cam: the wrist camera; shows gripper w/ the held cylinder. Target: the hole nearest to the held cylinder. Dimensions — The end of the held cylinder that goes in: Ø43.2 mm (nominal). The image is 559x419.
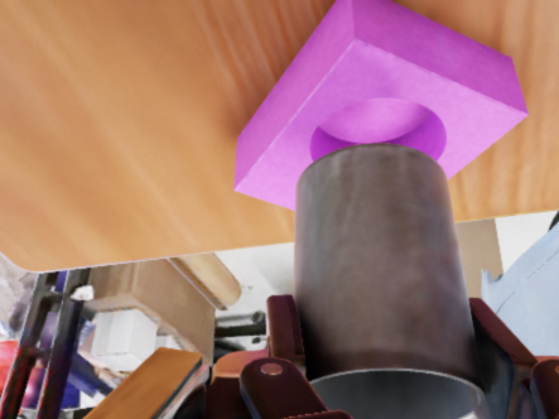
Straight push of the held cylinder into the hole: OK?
Not yet. Shift the held cylinder 3 mm right and 14 mm to the far side. Then push it straight in.
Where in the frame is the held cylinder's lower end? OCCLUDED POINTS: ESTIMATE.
(369, 190)
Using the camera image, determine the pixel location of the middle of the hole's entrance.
(376, 146)
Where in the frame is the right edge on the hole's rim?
(446, 138)
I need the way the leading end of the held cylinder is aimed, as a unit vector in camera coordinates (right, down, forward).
[0.06, -0.82, 0.57]
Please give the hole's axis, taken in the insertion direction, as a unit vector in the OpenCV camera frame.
[0.05, -0.81, 0.59]
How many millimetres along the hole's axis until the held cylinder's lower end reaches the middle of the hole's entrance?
28 mm
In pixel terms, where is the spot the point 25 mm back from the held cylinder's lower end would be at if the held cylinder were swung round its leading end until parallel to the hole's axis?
(376, 265)
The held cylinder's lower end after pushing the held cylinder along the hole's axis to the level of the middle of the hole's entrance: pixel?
(363, 119)
